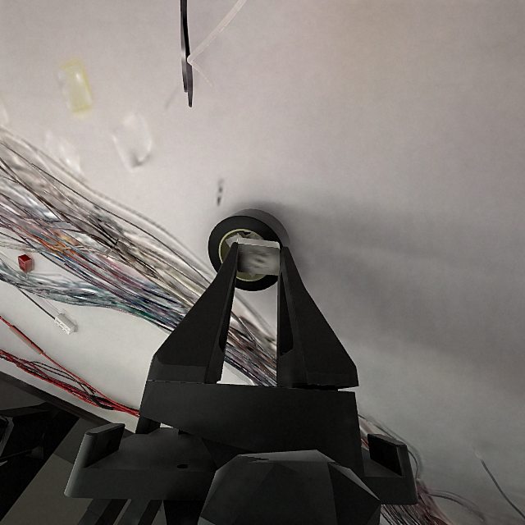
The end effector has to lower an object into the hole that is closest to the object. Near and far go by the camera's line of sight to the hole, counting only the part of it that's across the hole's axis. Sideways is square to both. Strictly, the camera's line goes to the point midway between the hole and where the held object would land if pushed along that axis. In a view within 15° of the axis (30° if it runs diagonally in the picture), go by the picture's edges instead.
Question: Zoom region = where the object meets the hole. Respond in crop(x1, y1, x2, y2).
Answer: crop(190, 150, 370, 330)
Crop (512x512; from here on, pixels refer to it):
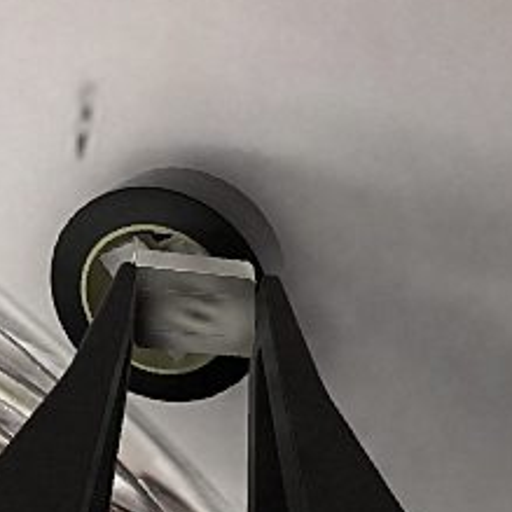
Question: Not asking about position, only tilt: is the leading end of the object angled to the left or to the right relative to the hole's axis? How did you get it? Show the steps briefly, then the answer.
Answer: Leading end at [196, 294]
10 mm back along its center line: [196, 317]
If it were straight, that would be at [183, 313]
The difference has a component of 13.2 px to the right
At about 4.7 px/mm, that's 13.2 / 4.7 = 2.8 mm
Its tail end leans asin(2.8 / 10) = 16° that way, so its leading end points to the left
So: left
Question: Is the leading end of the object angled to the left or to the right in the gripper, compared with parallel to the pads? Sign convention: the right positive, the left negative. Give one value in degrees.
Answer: 0
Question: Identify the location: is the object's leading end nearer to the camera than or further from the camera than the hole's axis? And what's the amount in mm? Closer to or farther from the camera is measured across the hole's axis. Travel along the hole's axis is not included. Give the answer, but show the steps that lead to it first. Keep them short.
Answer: Leading end at [196, 294], hole at [154, 303]
Gap along the axis ≈ 5.7 mm
Pushed straight in, it lands at [204, 285]
Its miss has a component of 45.1 px nearer to the camera
Scale that way ≈ 3.62 px/mm
Offset = 45.1 / 3.62 = 12.5 mm
So: nearer, 12.5 mm
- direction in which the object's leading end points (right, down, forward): [-0.01, -0.52, 0.86]
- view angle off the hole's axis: 32 degrees
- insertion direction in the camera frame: [0.28, -0.42, 0.86]
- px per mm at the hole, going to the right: 4.1
